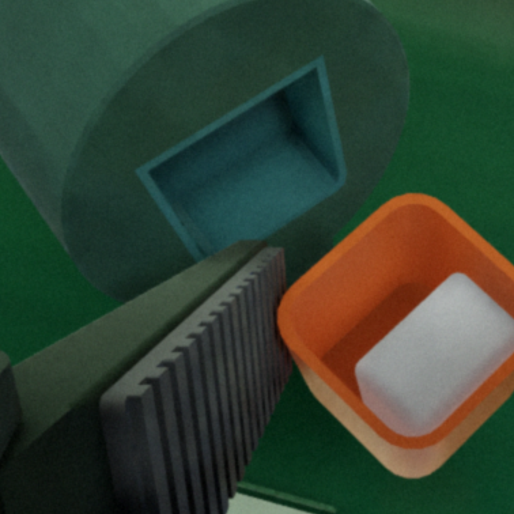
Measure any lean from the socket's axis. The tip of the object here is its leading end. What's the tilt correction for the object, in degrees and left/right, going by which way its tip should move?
7° right

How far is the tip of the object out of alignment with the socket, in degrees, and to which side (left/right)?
7 degrees, left

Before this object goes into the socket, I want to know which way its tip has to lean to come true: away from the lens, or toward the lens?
Away from the lens

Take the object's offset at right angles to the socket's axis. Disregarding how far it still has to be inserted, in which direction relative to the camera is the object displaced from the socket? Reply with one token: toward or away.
toward

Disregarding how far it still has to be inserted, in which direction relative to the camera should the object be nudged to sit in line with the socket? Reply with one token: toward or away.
away

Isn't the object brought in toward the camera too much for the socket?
Yes
